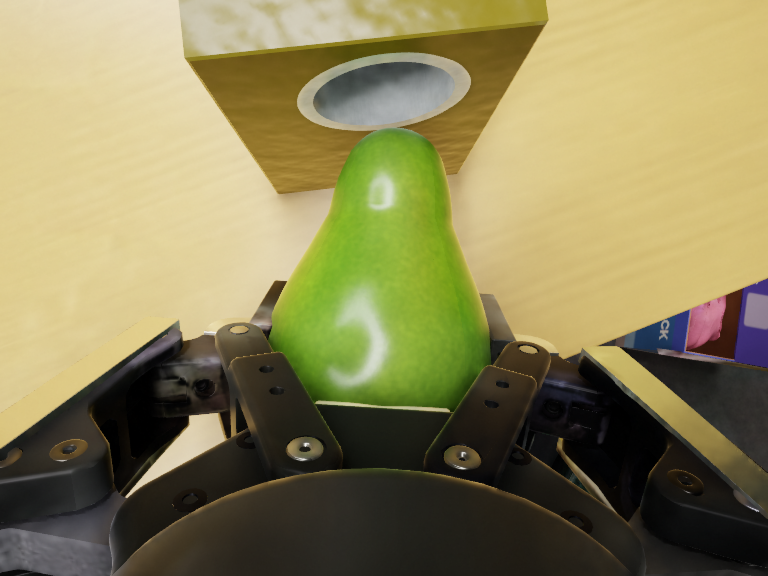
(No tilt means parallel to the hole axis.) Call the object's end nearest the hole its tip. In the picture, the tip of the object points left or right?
right
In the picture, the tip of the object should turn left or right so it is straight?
left
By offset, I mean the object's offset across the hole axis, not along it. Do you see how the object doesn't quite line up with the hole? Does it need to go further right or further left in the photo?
It needs to go further left.
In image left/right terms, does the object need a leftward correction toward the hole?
Yes
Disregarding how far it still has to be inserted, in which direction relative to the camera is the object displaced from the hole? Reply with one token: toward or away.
away
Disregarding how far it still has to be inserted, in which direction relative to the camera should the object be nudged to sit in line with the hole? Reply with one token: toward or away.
toward
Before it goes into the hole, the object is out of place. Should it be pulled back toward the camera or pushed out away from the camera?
Pulled back
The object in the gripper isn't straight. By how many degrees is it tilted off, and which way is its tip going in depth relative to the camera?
2°, tip toward the camera
